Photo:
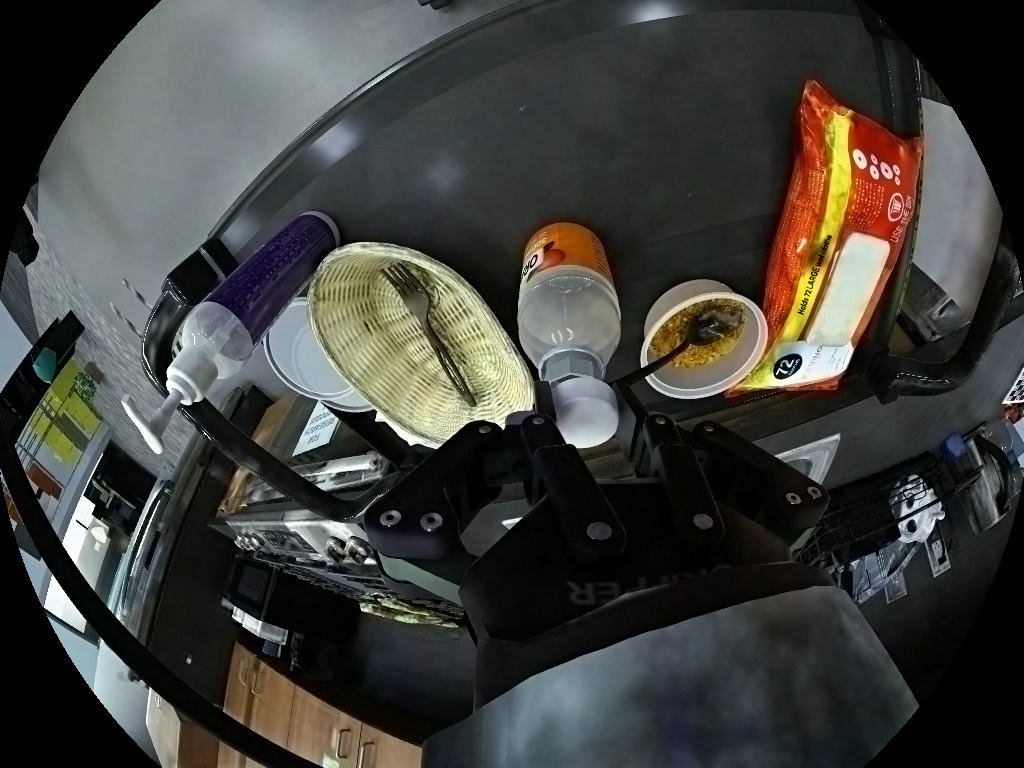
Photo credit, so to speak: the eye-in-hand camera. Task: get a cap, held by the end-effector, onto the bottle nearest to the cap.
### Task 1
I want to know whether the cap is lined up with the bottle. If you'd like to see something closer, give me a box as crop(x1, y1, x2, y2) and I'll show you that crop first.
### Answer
crop(520, 360, 640, 480)
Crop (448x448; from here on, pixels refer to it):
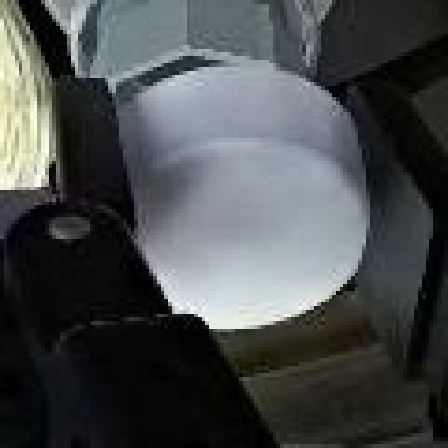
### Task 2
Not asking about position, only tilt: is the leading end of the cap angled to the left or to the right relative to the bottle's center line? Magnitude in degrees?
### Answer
Left, 1°
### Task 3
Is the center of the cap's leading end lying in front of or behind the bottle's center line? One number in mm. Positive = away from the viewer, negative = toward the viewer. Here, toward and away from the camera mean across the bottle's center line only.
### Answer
4
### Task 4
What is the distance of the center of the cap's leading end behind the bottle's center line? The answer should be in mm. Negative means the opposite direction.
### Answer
4
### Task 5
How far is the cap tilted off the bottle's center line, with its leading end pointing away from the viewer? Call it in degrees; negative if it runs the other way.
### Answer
5
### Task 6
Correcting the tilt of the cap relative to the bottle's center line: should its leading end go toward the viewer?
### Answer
Yes
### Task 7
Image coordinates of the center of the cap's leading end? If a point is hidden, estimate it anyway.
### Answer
(227, 165)
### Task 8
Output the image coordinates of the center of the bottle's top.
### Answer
(199, 127)
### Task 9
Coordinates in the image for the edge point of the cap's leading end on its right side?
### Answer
(360, 154)
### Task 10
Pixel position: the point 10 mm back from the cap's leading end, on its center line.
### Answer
(233, 223)
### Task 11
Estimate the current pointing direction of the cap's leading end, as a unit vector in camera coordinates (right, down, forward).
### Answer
[0.07, -0.66, 0.74]
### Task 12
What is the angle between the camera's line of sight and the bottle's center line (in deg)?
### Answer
48°
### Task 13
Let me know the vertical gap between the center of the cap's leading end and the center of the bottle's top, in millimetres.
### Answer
3 mm
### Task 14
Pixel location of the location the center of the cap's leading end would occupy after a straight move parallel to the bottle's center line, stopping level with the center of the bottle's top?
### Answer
(226, 146)
